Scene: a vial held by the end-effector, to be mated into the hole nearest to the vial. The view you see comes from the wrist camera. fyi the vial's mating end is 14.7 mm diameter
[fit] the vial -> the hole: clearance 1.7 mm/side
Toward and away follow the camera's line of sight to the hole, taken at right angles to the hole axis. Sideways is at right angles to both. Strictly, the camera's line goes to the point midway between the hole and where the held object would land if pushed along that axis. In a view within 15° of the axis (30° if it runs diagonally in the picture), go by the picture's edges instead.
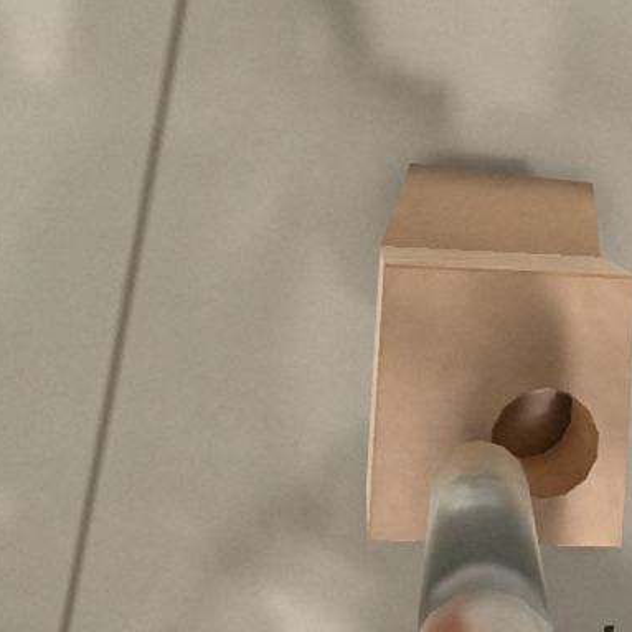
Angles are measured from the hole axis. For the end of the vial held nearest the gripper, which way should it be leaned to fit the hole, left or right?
right

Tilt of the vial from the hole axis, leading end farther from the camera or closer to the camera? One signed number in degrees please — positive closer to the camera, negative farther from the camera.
-2.6

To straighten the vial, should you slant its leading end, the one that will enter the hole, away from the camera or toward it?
toward

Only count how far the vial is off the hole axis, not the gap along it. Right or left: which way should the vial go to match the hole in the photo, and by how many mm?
Right, 12.2 mm

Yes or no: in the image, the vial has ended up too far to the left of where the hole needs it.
Yes

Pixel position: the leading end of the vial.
(479, 487)

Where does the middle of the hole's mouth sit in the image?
(544, 443)

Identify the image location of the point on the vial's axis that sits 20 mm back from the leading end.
(481, 537)

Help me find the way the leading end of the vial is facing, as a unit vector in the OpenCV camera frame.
[0.03, 0.02, 1.00]

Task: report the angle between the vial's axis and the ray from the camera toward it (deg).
18.1

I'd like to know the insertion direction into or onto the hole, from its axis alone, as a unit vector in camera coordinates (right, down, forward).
[-0.08, 0.02, 1.00]

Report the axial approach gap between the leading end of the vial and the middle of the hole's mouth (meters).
0.0137

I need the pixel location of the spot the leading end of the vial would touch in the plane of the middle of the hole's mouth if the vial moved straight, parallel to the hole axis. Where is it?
(469, 459)

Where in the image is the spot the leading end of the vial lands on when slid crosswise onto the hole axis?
(560, 469)
